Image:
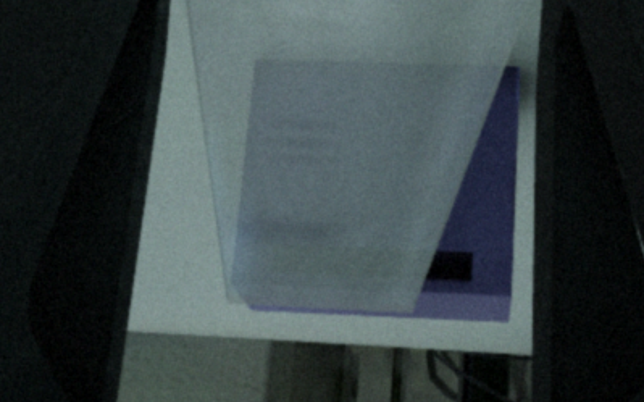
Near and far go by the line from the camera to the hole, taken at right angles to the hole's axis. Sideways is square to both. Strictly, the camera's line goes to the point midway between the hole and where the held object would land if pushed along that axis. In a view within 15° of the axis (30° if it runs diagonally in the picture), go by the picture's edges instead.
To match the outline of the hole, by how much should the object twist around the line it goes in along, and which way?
Clockwise, 2°.
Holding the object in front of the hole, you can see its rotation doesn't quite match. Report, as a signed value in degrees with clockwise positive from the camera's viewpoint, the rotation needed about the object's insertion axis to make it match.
+2 degrees
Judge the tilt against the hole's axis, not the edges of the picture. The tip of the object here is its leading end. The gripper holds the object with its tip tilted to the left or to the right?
The tip is tilted to the left.
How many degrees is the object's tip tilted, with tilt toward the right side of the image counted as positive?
-10°
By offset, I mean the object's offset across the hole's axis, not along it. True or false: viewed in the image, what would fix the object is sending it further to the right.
True
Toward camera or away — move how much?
6 mm away from the camera.
